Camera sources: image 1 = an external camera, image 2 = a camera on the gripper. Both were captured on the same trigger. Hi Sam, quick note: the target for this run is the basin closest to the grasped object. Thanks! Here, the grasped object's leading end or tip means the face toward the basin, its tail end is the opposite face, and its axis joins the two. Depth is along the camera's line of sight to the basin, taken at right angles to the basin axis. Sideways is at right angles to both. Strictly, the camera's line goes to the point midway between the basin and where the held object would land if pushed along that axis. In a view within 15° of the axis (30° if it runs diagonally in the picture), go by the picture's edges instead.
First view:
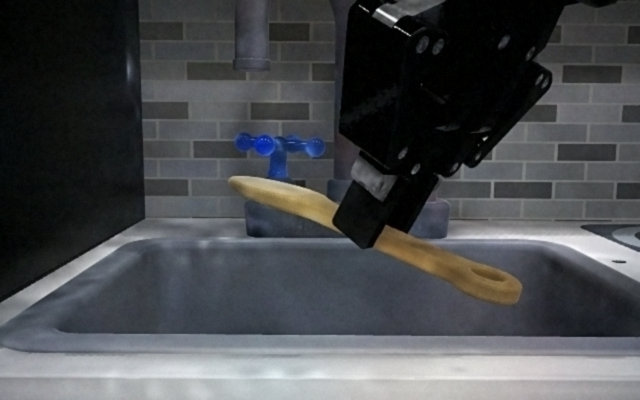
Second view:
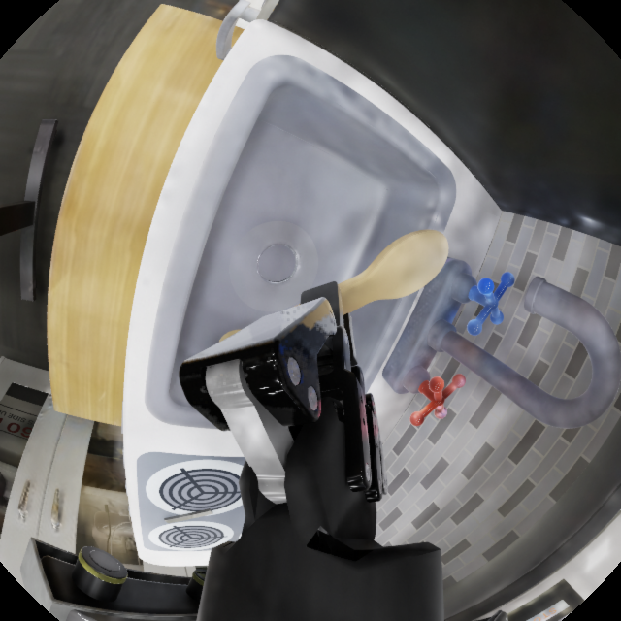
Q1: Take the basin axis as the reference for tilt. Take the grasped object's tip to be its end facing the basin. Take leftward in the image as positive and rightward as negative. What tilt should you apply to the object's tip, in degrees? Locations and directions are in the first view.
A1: -14°
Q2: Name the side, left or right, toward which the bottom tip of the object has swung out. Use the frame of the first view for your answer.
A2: left
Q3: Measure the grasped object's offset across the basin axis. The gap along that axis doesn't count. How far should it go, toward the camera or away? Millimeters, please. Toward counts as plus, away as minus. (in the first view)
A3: +2 mm
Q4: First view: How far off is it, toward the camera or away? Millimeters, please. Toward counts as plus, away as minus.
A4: -2 mm
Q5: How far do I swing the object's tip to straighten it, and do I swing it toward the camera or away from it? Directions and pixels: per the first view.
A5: 4°, toward the camera
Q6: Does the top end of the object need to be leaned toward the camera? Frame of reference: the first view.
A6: No
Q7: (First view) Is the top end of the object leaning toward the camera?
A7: Yes
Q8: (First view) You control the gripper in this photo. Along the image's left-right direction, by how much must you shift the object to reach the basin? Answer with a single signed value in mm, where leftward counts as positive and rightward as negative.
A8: -1 mm
